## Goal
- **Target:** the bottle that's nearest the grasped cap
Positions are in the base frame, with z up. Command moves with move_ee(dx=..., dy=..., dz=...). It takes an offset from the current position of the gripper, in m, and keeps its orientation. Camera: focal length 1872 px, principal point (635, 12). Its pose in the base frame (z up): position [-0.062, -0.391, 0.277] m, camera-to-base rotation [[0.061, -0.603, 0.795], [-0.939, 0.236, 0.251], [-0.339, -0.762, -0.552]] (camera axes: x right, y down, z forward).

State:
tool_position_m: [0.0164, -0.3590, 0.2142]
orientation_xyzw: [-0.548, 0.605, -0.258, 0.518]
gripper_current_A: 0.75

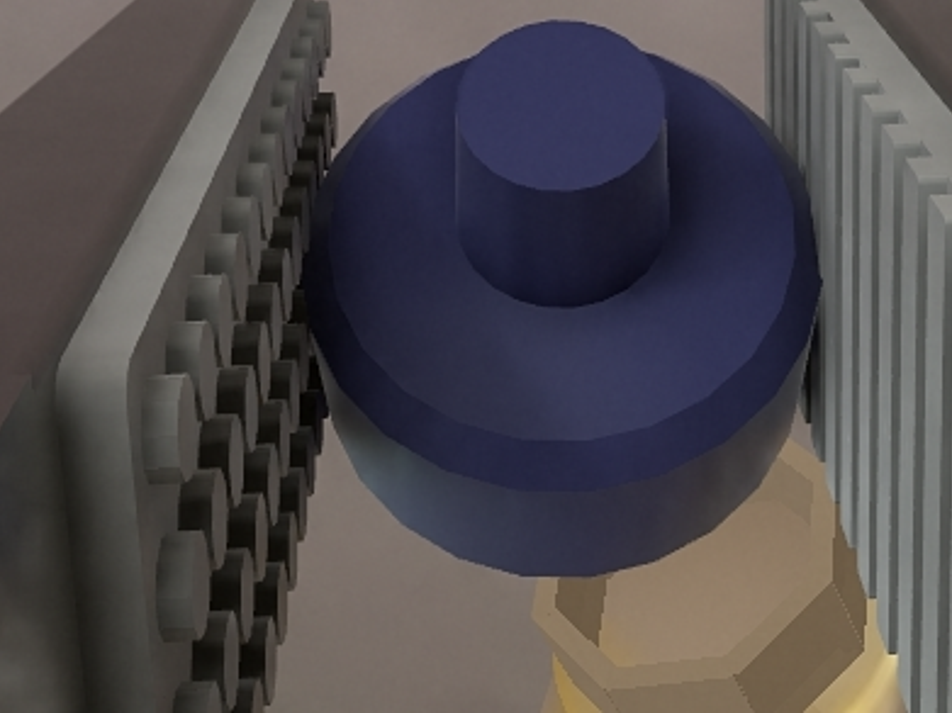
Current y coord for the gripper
-0.3590 m
